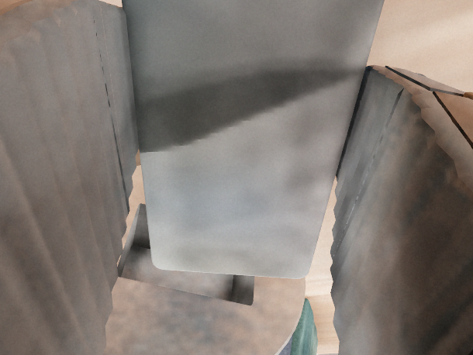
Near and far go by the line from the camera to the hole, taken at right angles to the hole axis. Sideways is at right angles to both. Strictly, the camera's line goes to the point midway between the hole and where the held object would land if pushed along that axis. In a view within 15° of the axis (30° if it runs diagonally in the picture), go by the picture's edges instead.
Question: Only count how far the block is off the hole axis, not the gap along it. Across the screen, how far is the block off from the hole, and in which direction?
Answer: 11.6 mm to the right

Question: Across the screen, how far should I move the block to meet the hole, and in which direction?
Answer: 11.6 mm to the left

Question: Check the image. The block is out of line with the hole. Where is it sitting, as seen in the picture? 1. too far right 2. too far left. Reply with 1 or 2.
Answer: 1

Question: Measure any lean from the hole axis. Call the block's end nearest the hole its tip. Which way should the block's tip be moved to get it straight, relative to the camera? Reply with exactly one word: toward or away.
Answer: away

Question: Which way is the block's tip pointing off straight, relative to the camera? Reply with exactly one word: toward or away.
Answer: toward

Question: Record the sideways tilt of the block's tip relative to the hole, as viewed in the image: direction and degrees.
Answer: Right, 16.6°

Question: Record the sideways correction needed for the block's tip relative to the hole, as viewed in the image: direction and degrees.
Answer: Left, 16.6°

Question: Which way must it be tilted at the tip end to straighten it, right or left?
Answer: left
